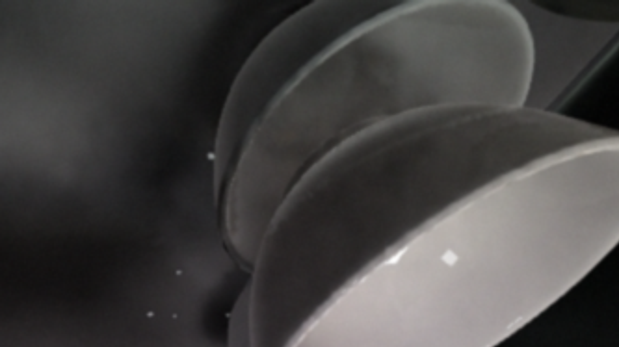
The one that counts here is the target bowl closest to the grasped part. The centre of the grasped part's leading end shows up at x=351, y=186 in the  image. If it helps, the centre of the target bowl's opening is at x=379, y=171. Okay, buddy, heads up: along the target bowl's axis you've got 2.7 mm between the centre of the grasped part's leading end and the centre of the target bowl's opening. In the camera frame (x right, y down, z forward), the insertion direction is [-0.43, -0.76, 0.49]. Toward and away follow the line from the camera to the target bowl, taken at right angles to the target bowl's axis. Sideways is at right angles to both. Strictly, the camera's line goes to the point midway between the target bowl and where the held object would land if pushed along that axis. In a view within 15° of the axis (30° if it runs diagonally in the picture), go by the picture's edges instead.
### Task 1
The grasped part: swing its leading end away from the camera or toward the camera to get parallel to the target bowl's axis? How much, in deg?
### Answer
1° toward

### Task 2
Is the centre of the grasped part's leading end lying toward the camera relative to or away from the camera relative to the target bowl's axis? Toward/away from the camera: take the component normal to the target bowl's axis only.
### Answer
Toward

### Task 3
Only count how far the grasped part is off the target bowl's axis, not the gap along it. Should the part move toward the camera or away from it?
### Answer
away

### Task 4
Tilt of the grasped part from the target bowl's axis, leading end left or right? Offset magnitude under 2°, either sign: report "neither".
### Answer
neither

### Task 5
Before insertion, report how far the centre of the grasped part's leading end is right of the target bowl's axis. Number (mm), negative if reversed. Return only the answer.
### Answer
-9.9
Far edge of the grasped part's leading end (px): x=378, y=217
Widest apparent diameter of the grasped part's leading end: 176 px
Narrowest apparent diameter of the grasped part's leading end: 95 px
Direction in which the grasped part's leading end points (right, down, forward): [-0.43, -0.74, 0.52]
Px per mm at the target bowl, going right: 3.2
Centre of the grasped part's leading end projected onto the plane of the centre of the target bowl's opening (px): x=347, y=180
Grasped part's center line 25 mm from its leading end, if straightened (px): x=394, y=243
